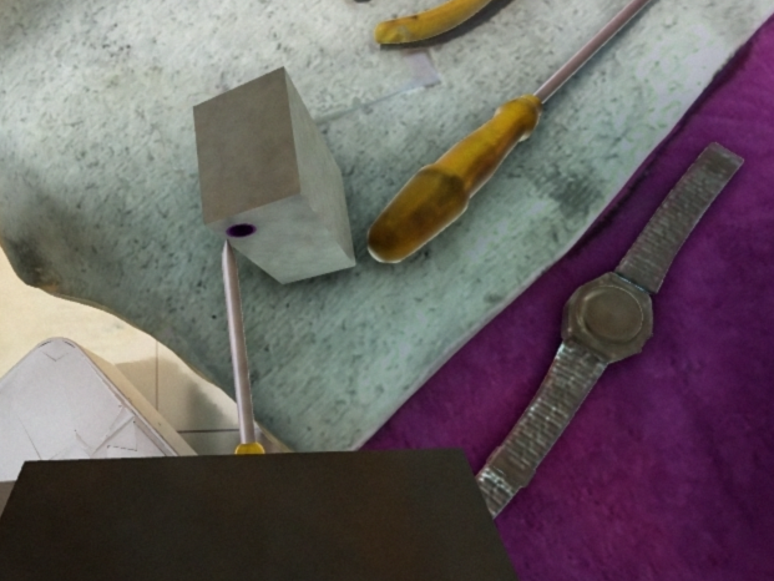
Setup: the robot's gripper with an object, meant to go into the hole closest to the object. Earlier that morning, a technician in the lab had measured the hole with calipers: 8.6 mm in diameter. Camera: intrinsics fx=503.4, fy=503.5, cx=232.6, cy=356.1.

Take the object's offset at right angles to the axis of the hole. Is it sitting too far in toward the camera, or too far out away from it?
Too far out away from it

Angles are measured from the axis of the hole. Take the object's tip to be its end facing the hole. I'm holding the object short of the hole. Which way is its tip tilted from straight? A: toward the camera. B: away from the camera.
A

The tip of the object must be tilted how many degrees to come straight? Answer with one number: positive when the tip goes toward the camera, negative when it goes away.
-7°

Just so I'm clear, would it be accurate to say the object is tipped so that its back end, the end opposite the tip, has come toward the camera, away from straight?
No

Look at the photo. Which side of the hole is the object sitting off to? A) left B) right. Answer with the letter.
A
